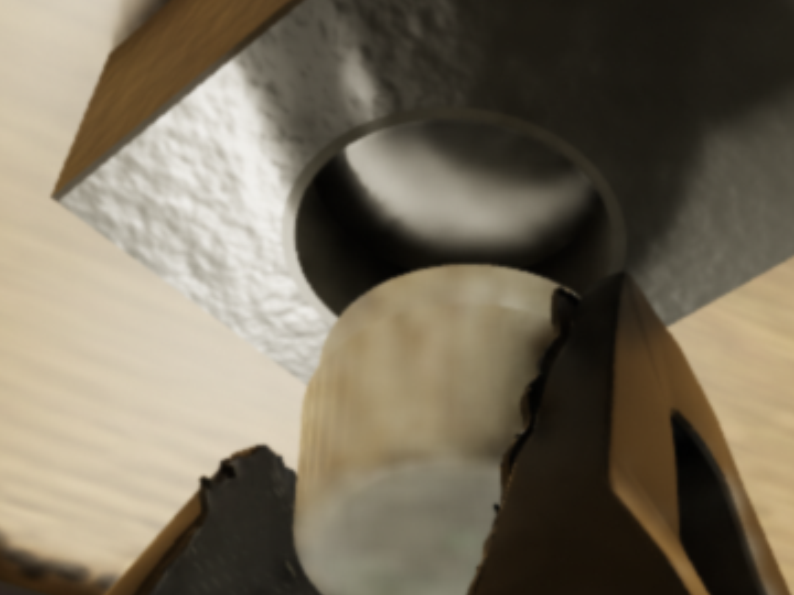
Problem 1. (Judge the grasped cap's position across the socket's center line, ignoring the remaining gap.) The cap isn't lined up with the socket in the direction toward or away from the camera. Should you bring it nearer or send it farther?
Nearer
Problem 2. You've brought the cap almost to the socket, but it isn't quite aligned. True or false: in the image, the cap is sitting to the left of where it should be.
False
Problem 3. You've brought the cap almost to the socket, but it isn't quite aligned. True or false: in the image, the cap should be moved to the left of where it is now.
True
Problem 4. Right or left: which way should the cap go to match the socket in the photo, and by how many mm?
Left, 2.6 mm
